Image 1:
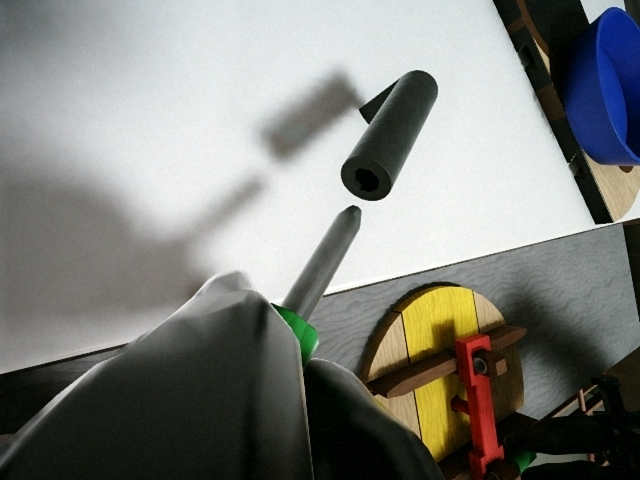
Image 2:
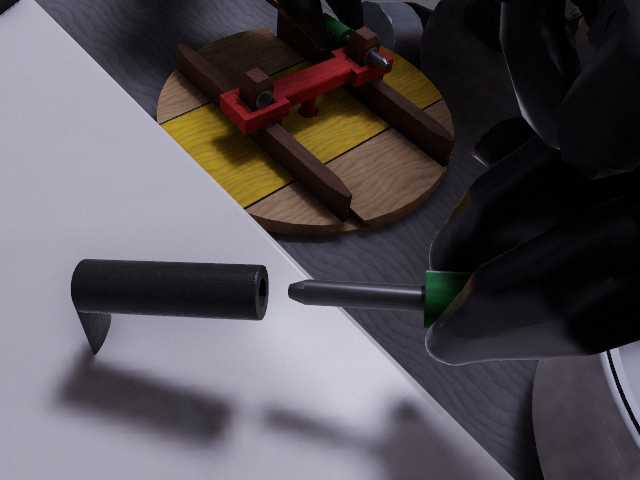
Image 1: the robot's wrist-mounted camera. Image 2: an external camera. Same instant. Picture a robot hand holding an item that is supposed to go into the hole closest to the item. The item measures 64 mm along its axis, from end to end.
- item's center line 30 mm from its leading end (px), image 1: (306, 292)
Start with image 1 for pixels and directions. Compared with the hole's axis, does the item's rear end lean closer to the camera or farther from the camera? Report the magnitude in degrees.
0°
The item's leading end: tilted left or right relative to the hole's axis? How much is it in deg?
right, 1°
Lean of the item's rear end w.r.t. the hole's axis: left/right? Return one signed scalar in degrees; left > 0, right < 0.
1
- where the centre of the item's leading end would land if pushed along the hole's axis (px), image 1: (363, 195)
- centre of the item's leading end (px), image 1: (355, 209)
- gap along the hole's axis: 6.5 mm
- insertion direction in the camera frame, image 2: [-0.99, -0.03, 0.15]
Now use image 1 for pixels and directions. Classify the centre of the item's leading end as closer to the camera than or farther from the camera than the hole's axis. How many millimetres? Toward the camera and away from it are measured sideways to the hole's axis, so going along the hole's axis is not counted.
farther, 5.5 mm
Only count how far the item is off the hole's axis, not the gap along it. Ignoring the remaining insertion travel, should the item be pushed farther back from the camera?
No.
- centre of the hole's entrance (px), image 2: (262, 292)
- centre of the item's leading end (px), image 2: (289, 290)
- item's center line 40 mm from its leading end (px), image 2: (429, 298)
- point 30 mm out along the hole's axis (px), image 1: (319, 259)
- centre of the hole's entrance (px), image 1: (365, 180)
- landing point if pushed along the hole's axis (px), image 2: (267, 290)
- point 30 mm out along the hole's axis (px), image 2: (369, 297)
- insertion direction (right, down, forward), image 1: [0.44, -0.72, 0.54]
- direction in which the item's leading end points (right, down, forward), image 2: [-0.99, -0.04, 0.16]
